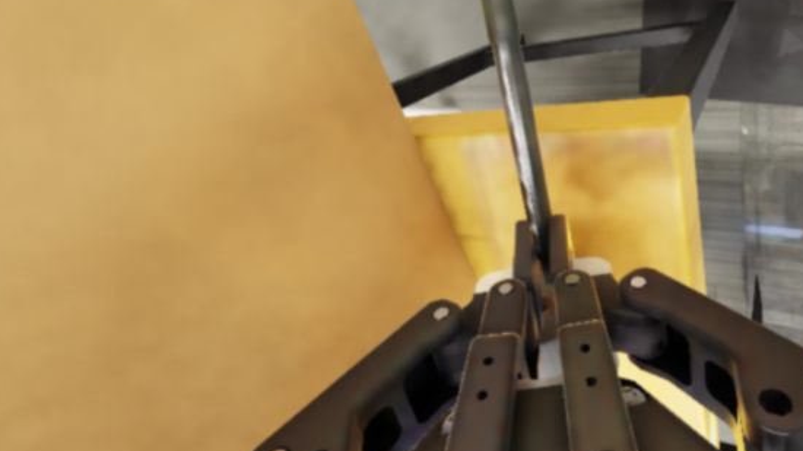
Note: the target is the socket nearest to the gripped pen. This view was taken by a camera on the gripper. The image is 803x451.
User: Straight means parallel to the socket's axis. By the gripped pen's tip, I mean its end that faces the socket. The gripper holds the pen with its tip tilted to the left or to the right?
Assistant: The tip is tilted to the left.

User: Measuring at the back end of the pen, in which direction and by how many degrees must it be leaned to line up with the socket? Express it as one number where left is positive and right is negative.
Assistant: +8°

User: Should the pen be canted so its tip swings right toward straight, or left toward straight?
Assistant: Right

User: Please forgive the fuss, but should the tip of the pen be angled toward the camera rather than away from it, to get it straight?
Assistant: Yes

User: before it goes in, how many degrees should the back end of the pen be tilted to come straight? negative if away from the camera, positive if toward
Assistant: -4°

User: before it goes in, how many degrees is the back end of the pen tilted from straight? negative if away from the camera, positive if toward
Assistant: +4°

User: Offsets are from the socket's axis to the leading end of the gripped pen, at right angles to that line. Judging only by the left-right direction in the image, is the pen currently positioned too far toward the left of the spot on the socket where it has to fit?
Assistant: No

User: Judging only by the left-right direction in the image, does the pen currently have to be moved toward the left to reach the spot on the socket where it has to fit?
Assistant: Yes

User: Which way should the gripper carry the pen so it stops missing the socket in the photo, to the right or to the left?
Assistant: It should carry it to the left.

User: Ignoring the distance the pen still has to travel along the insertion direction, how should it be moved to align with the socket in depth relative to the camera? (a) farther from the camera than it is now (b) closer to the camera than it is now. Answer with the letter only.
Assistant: a

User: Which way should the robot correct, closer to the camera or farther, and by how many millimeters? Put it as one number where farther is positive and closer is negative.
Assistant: +4.7 mm
